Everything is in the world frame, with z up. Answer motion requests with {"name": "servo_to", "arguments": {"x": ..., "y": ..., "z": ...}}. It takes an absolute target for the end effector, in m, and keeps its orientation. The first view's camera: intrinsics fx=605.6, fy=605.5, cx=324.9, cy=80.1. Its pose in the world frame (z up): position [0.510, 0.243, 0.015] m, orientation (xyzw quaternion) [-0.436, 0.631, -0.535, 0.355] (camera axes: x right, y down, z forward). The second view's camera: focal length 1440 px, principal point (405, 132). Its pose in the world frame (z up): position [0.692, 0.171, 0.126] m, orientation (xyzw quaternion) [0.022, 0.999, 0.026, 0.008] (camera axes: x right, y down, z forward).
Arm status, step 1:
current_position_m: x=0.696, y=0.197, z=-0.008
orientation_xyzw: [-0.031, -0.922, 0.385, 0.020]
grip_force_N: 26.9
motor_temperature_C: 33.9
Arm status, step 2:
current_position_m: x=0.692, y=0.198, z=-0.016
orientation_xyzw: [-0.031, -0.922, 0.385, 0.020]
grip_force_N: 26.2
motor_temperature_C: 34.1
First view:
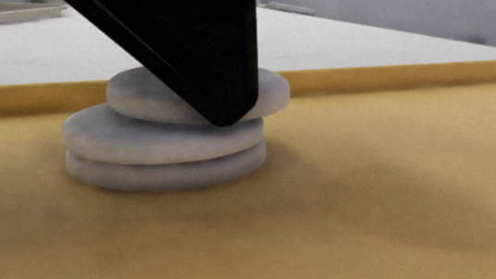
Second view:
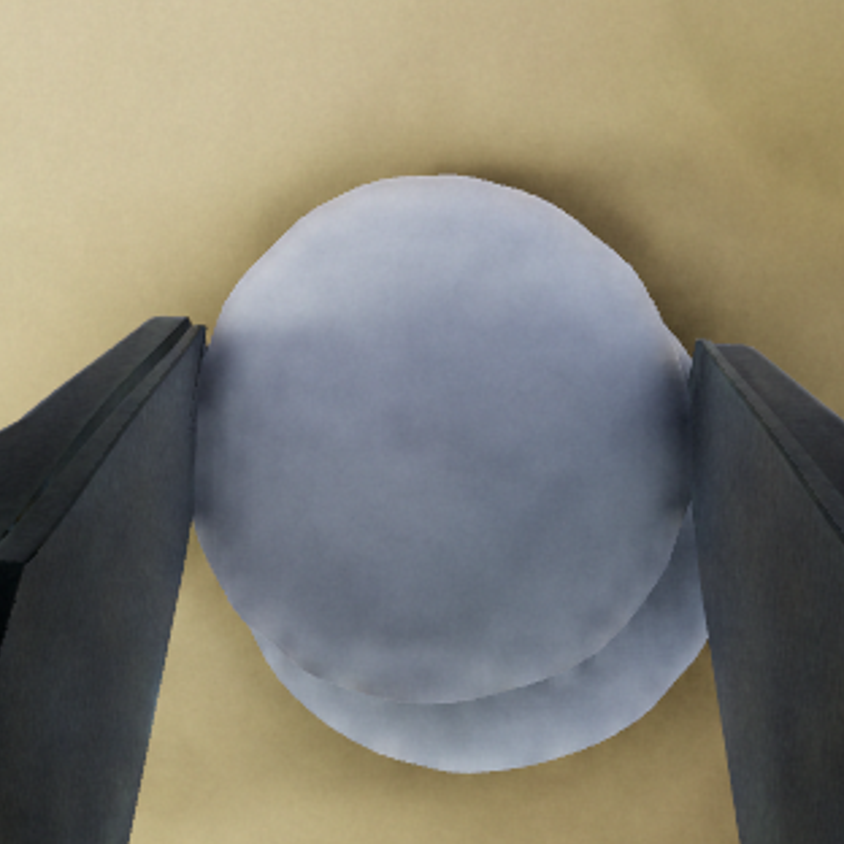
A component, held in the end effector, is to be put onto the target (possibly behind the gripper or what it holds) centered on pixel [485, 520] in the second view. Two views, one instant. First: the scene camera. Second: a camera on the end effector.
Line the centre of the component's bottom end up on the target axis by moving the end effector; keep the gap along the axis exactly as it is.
{"name": "servo_to", "arguments": {"x": 0.687, "y": 0.208, "z": -0.016}}
